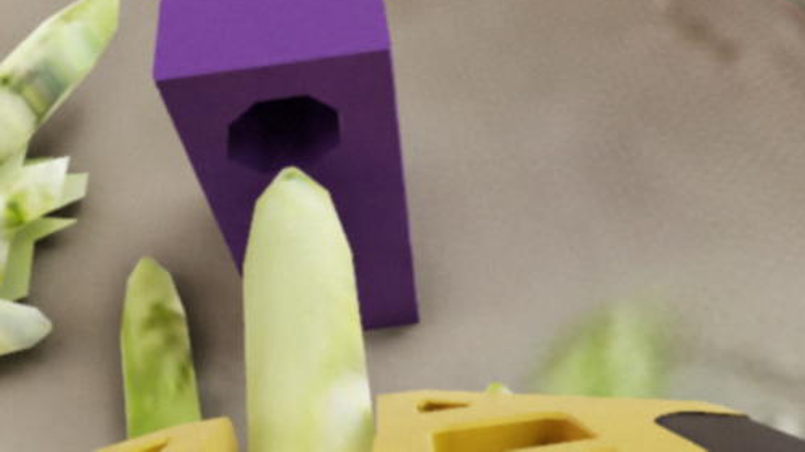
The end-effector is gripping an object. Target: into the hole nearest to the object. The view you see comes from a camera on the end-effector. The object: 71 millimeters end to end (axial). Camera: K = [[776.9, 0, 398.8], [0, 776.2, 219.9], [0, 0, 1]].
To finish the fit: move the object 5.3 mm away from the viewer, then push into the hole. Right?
Not yet. Swing the object's back end 7° toward the viewer, pivoting on its leading end. Then make that move, and slide it straight in.

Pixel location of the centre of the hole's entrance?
(283, 136)

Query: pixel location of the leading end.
(289, 170)

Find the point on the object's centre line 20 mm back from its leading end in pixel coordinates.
(300, 313)

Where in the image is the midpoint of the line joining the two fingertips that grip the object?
(312, 444)

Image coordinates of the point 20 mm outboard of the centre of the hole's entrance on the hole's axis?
(288, 251)

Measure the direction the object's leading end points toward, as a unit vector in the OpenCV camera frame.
[-0.13, -0.86, 0.50]

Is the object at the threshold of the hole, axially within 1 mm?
No

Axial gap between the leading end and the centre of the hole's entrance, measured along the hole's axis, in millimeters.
11.1 mm

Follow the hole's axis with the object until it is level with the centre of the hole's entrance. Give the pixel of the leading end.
(286, 109)

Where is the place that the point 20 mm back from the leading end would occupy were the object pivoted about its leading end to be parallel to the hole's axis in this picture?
(295, 304)

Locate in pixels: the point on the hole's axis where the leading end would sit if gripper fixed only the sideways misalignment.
(286, 197)
